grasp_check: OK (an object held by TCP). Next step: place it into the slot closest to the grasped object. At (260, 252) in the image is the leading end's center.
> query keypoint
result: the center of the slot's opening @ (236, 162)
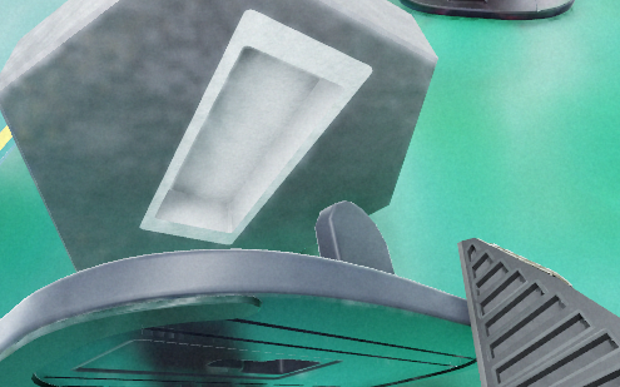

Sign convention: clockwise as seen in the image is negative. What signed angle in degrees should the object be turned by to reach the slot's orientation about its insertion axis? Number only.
15
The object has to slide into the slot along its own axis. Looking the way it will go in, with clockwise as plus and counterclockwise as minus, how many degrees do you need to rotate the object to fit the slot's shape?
-15°
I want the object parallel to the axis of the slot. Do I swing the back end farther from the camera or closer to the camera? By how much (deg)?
5 degrees closer
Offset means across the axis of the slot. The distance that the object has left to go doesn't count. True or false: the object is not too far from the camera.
False
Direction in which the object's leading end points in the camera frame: [-0.11, -0.82, 0.56]
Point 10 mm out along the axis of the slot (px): (237, 189)
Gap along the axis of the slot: 23 mm
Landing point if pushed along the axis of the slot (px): (254, 185)
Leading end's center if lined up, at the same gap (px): (239, 231)
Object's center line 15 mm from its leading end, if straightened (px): (264, 305)
